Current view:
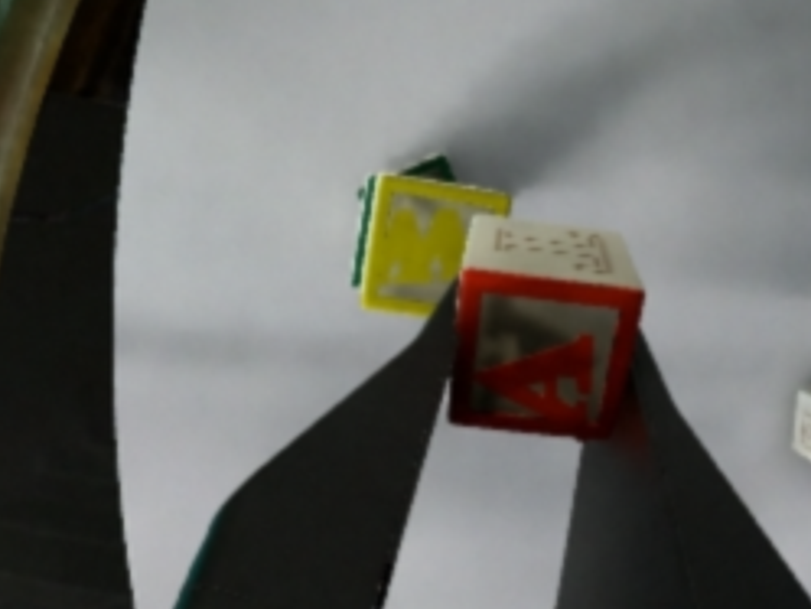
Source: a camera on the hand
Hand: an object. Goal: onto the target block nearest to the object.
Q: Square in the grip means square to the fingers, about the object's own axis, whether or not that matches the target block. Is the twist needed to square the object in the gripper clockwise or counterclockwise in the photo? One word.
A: clockwise
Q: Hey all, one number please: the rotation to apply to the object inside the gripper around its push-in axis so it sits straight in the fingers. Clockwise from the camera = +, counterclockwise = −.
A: 9°
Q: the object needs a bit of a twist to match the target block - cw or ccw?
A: cw
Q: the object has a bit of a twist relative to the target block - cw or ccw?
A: ccw
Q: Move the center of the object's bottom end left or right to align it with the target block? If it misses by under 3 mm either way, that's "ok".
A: left
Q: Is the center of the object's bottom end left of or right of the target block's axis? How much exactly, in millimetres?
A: 19.4 mm right
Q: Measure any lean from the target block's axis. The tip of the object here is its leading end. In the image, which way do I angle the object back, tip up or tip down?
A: Tip down
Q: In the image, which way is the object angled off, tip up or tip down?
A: Tip up
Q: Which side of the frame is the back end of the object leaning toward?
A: Left
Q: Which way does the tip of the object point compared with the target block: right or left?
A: Right
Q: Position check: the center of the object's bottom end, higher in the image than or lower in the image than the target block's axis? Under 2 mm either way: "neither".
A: lower
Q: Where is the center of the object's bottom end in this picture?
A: [538, 290]
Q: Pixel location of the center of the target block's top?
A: [436, 251]
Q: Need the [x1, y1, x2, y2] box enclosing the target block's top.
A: [359, 172, 514, 326]
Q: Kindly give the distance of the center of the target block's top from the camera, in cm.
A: 15.0 cm
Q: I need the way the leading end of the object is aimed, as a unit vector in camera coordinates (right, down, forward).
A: [-0.05, -0.36, 0.93]
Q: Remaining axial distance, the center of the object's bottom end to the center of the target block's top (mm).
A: Unclear when looking along the axis: probably 3 to 19 mm. A look from the side would settle it.
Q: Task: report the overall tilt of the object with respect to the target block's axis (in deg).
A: 18
